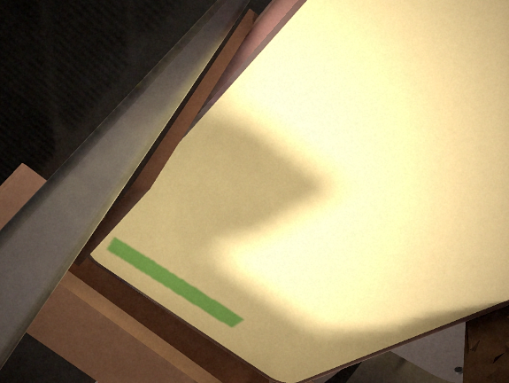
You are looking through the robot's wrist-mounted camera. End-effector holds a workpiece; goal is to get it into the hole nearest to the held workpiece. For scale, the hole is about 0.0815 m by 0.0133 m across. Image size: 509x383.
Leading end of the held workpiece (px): (185, 311)
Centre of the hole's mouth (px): (161, 314)
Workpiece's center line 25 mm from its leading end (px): (229, 281)
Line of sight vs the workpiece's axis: 34 degrees
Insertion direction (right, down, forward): [-0.59, 0.54, 0.60]
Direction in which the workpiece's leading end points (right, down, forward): [-0.52, 0.48, 0.71]
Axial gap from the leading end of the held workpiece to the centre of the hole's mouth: 2.9 mm
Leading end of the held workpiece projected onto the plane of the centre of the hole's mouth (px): (179, 315)
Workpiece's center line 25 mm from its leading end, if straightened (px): (236, 274)
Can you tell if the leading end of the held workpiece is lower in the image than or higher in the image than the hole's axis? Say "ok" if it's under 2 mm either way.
Lower
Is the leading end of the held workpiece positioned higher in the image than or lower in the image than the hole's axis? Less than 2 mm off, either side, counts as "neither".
Lower
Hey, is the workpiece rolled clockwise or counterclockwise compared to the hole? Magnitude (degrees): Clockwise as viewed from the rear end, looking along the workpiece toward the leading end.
1 degree counterclockwise
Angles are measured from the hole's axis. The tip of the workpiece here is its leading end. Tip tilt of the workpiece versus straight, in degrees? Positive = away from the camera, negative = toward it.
+8°
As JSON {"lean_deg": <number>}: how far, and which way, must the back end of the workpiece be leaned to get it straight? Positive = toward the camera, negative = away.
{"lean_deg": -8}
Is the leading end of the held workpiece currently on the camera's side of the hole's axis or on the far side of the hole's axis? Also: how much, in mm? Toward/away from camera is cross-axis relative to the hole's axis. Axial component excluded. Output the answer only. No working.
5.4 mm to the far side
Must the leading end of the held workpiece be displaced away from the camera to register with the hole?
No
